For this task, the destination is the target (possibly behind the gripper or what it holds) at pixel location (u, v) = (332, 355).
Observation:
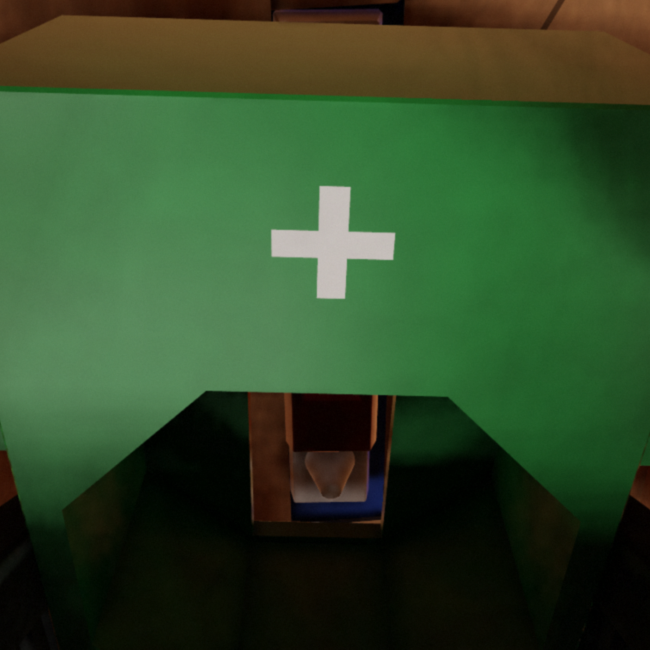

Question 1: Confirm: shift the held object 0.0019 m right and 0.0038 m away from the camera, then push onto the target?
No. Tilt the held object's rear end 3 degrees towards the camera, pivoting on its leading end. Then make that move, and guide it straight on.

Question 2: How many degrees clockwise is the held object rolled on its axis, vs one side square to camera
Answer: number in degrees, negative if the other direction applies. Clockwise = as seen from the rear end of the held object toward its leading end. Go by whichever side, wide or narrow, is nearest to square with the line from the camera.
1
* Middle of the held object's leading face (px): (321, 399)
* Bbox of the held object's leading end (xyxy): [60, 14, 605, 627]
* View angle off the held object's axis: 37 degrees
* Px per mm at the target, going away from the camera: 5.1
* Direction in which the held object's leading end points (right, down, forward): [0.00, -0.51, 0.86]
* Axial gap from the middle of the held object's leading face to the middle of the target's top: 0.0184 m
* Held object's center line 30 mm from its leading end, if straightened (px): (324, 562)
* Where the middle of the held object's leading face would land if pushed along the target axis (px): (320, 335)
